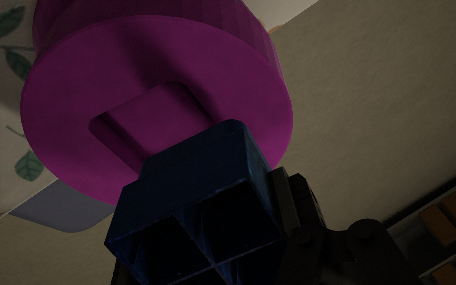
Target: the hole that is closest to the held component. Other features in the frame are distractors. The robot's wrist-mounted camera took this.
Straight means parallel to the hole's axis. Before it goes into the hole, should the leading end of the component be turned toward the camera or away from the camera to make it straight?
toward

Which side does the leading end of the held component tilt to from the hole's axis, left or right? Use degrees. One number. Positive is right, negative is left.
3.5

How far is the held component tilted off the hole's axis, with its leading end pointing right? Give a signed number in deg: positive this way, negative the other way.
3.5

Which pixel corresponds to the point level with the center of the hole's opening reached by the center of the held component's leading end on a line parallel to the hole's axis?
(212, 142)

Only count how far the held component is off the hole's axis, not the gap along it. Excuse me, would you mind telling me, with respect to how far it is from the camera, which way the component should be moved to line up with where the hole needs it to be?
Nearer the camera

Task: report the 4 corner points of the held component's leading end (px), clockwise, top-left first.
(134, 164), (239, 112), (290, 200), (194, 241)

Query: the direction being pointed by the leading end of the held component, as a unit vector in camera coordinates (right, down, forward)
[-0.02, -0.50, 0.87]

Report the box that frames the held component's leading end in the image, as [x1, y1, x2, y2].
[134, 112, 290, 241]

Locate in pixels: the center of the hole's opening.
(162, 137)

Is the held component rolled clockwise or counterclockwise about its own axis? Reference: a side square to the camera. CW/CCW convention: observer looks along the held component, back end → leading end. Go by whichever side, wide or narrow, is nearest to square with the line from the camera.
counterclockwise

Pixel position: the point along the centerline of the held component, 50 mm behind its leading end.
(214, 256)

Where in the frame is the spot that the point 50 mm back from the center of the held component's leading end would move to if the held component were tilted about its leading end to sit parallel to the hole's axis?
(220, 276)

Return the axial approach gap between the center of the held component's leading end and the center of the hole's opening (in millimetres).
29 mm

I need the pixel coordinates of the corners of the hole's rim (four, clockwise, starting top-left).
(80, 124), (178, 75), (236, 149), (150, 185)

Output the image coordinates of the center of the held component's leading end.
(214, 183)

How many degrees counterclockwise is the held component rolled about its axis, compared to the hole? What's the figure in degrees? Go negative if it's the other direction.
-0.7
